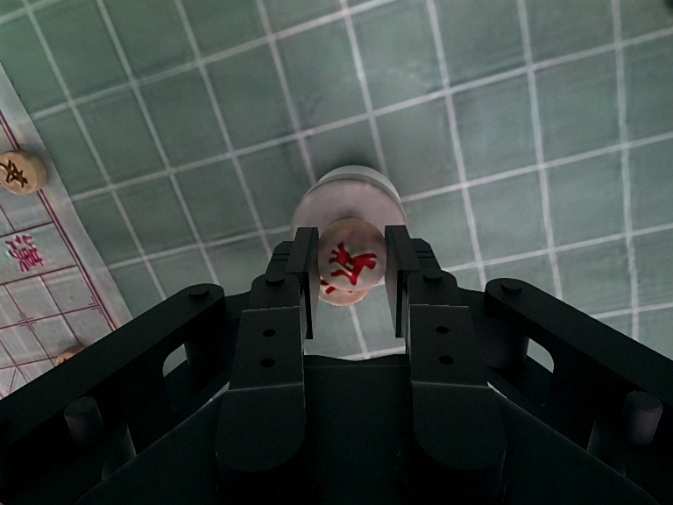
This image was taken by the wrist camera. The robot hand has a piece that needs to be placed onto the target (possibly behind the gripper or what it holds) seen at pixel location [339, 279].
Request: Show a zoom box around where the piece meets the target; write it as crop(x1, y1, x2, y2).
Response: crop(220, 120, 460, 360)
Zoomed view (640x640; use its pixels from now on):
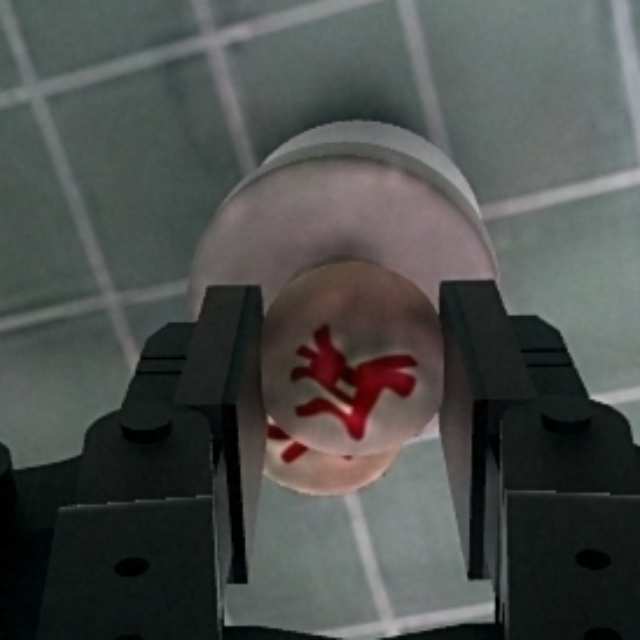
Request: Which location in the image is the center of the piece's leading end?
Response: (351, 342)
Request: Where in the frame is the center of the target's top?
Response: (318, 423)
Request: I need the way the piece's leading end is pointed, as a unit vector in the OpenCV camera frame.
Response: [0.02, -0.49, 0.87]
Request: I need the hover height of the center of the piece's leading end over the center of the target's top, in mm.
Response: 5.3 mm
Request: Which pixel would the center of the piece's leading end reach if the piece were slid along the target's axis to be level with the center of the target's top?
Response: (354, 328)
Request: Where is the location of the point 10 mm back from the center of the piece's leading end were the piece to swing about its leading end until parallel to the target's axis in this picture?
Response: (345, 372)
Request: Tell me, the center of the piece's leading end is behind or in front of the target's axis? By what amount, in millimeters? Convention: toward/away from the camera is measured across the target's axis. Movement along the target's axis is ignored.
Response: in front, 15.7 mm
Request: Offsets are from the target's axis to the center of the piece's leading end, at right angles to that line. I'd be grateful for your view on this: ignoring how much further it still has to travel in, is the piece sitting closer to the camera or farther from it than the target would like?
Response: closer
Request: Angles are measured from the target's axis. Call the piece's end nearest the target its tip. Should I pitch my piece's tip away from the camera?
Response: Yes.
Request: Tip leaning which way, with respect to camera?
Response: Toward the camera.
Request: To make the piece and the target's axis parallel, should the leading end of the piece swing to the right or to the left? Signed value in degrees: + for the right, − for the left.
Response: 6.6
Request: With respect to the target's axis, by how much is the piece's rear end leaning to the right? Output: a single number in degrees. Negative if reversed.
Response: 6.6
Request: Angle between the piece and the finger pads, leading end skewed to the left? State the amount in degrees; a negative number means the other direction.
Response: 0.0
